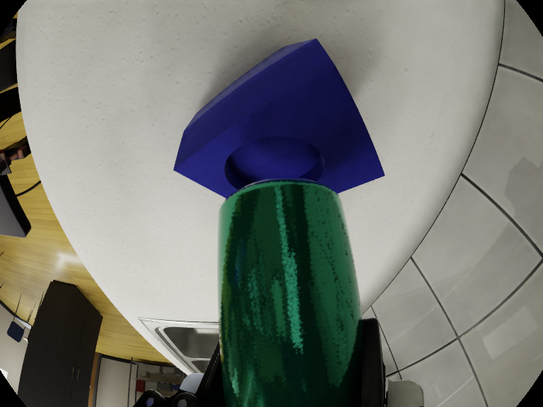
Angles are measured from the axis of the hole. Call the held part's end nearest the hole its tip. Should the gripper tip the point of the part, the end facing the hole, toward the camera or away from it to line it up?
Away from it
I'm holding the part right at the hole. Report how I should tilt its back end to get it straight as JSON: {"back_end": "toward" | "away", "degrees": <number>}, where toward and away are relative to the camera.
{"back_end": "toward", "degrees": 2.0}
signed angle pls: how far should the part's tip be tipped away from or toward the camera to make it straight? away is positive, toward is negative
+2.0°
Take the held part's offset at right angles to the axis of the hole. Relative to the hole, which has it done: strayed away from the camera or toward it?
toward
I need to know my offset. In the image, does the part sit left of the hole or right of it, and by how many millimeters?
Right of it, 1.3 mm
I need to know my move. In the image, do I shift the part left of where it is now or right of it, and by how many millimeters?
Left of it, 1.3 mm
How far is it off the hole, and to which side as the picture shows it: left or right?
1.3 mm to the right
